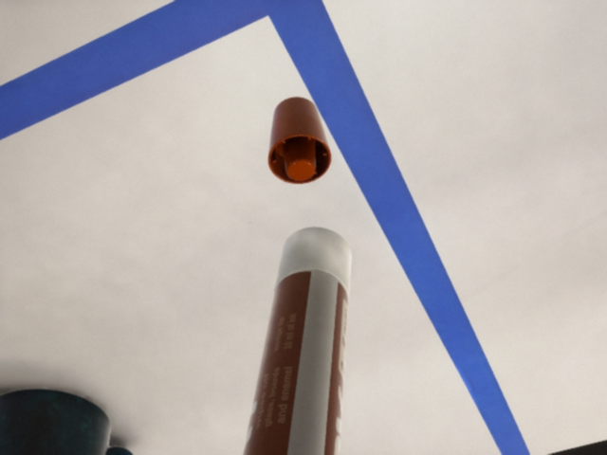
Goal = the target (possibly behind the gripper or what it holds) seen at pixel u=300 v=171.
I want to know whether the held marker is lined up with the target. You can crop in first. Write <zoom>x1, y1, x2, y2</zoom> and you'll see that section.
<zoom>140, 40, 470, 370</zoom>
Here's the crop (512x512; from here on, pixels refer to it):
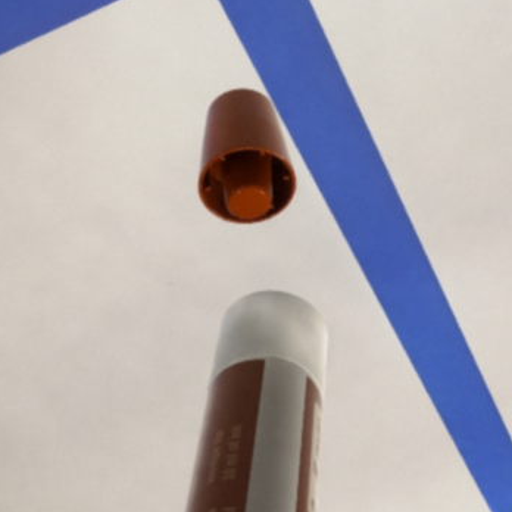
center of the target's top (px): (248,204)
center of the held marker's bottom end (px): (273,333)
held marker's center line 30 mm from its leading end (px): (256,464)
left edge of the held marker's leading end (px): (220,333)
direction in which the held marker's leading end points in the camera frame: [0.09, -0.58, 0.81]
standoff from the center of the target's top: 35.6 mm
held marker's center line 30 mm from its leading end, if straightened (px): (288,486)
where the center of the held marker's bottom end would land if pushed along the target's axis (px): (259,195)
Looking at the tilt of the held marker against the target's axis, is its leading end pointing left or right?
right
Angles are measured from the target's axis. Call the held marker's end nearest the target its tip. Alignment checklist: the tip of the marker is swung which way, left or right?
right
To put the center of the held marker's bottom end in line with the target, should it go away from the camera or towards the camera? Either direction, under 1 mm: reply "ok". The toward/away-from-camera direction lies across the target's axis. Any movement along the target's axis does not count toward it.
away
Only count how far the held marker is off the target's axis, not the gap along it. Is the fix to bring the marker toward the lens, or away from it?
Away from the lens, 2.0 mm.
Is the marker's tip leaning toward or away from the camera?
It's leaning away from the camera.
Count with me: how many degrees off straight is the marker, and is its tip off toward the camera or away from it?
9 degrees, away from the camera.
